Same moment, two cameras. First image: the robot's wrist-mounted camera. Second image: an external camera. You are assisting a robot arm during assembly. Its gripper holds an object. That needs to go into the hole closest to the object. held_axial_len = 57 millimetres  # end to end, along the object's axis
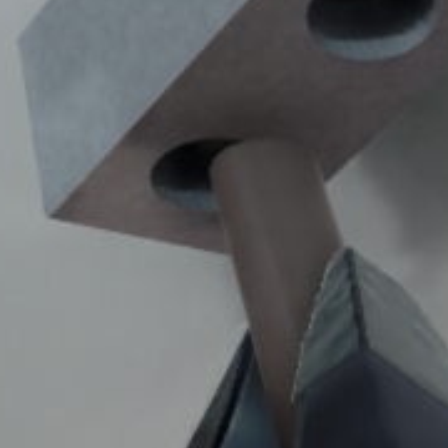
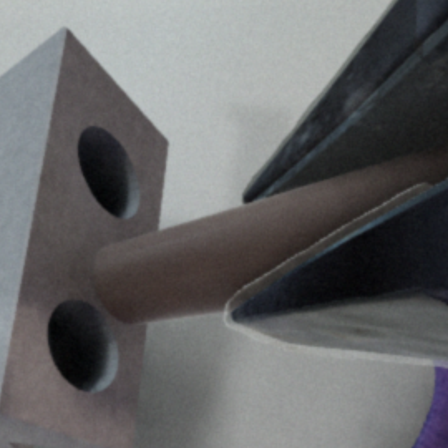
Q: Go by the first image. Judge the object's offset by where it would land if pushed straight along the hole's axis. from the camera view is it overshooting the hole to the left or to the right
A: to the right

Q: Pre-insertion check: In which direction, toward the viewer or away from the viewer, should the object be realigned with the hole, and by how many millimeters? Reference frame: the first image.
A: Away from the viewer, 6.9 mm
